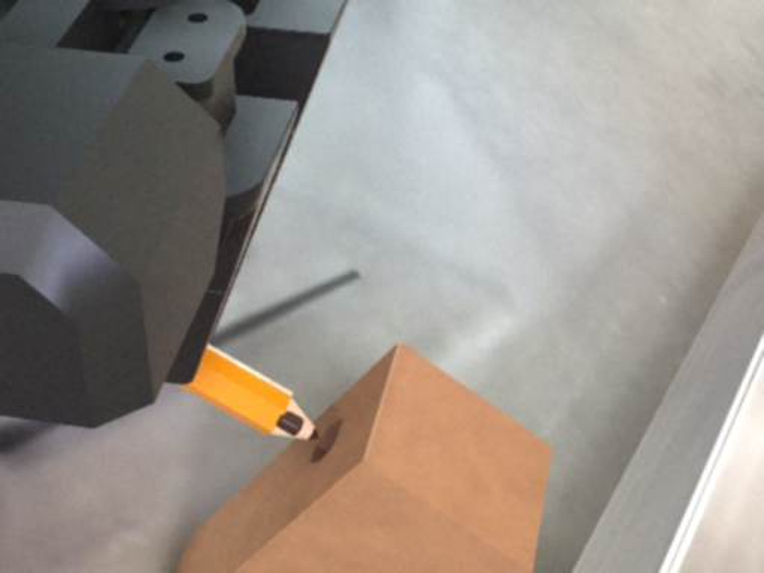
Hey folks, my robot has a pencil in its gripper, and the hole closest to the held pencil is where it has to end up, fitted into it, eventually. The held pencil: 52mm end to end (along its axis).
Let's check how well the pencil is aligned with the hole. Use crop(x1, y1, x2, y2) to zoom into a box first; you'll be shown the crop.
crop(130, 330, 370, 570)
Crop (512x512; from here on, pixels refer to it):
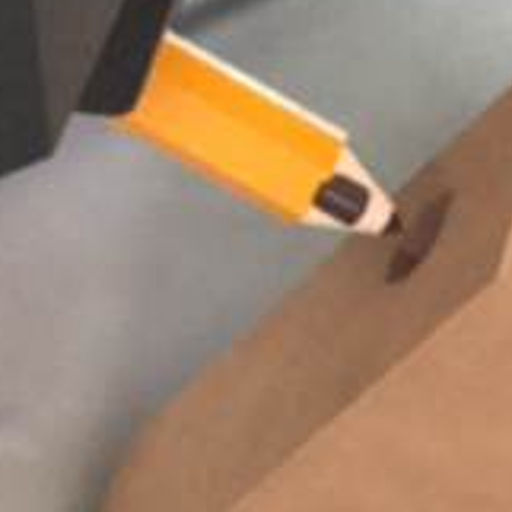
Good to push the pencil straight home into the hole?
Not yet. Tilt the pencil's tail end 4° up in the image and 3° toward the camera, pivoting on its leading end. Then guide it straight in.
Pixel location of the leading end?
[406, 232]
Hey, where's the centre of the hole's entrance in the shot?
[419, 237]
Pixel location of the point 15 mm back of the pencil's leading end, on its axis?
[273, 156]
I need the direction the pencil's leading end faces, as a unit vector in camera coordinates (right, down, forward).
[0.84, 0.50, 0.20]
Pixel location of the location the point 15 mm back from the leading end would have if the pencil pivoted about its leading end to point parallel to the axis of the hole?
[279, 148]
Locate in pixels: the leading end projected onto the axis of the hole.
[408, 230]
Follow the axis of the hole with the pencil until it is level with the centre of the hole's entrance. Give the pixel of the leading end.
[418, 240]
